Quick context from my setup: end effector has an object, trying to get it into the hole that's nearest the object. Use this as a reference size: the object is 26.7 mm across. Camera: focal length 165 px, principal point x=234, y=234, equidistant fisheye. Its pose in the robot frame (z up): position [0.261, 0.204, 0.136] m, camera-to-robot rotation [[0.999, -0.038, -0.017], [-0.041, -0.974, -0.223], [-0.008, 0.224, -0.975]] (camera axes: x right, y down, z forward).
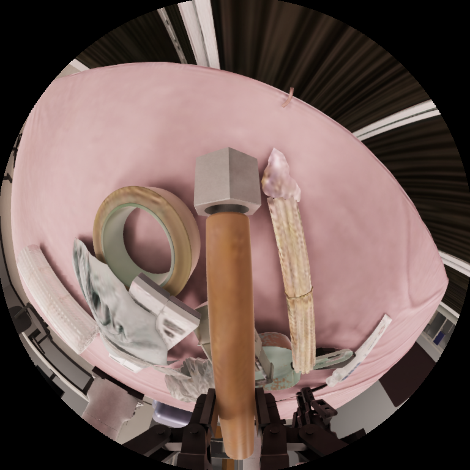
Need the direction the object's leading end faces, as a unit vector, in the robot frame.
[-0.01, 0.90, -0.43]

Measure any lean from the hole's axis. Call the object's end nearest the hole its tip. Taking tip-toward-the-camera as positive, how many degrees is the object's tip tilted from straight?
-6 degrees

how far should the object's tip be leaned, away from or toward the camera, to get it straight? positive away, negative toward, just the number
-6°

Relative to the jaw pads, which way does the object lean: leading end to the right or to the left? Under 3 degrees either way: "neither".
neither

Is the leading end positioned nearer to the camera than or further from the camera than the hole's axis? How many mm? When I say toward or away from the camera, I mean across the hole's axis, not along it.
Can't tell exactly from this view: somewhere between 4.0 mm nearer and 7.0 mm further. I'd look again from closer, or from another side.

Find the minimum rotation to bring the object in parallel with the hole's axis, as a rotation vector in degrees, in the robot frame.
[6, 0, 0]

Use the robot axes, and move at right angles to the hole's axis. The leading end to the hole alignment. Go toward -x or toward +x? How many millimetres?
0.2 mm -x
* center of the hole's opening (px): x=226, y=210
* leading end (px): x=227, y=218
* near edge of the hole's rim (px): x=226, y=203
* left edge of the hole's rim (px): x=204, y=211
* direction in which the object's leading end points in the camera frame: [-0.04, -0.97, 0.22]
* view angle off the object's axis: 71 degrees
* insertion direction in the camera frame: [-0.04, -0.99, 0.12]
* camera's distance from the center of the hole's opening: 10.1 cm
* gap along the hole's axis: 4.4 mm
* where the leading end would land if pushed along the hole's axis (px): x=227, y=211
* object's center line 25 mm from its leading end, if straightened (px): x=228, y=258
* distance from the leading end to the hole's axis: 2.0 mm
